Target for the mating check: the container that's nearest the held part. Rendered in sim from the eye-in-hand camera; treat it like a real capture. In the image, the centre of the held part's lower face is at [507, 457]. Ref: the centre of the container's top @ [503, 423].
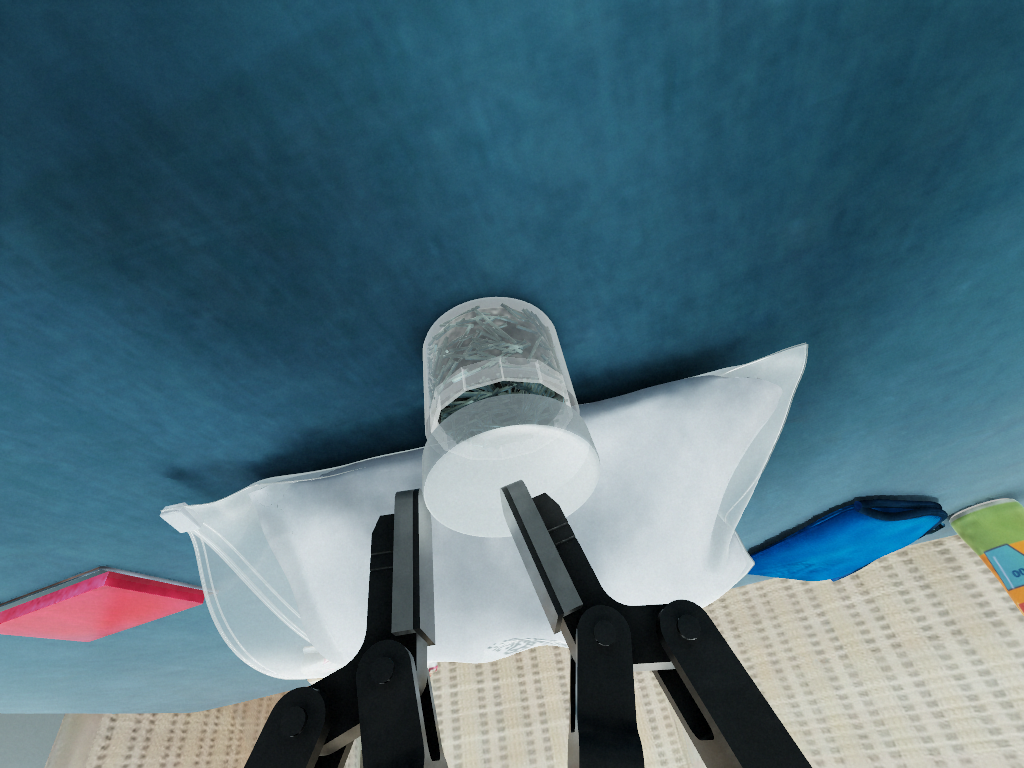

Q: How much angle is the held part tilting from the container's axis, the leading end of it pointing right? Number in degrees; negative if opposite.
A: -2
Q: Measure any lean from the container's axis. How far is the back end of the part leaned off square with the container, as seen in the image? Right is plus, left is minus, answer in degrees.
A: 2°
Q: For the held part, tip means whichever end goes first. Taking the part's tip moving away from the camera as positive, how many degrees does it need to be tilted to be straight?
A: -10°
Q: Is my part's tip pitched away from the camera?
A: Yes.
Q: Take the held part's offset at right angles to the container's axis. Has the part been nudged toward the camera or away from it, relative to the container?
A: Away from it
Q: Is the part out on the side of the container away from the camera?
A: Yes
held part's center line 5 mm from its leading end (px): [510, 469]
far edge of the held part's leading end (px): [516, 505]
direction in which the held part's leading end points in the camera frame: [-0.16, -0.64, 0.75]
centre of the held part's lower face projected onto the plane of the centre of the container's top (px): [503, 427]
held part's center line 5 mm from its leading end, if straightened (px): [510, 471]
